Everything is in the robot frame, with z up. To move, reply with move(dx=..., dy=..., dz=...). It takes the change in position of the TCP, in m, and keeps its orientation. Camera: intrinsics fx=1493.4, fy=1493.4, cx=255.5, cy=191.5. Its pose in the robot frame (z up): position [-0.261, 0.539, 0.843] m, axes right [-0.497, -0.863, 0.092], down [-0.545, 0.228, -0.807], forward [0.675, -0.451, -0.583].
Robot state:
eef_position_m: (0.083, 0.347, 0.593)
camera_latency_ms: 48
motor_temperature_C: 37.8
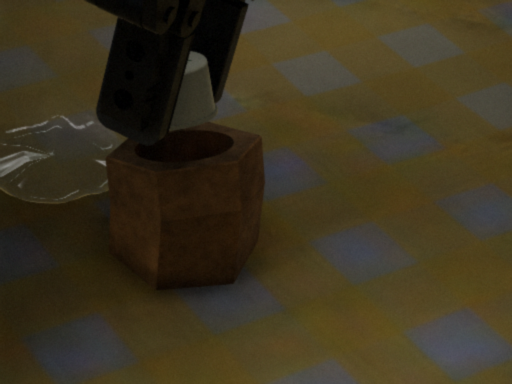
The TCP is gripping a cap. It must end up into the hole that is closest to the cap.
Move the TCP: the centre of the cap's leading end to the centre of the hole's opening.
move(dx=0.008, dy=-0.011, dz=-0.019)
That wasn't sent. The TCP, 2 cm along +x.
move(dx=0.020, dy=0.000, dz=0.000)
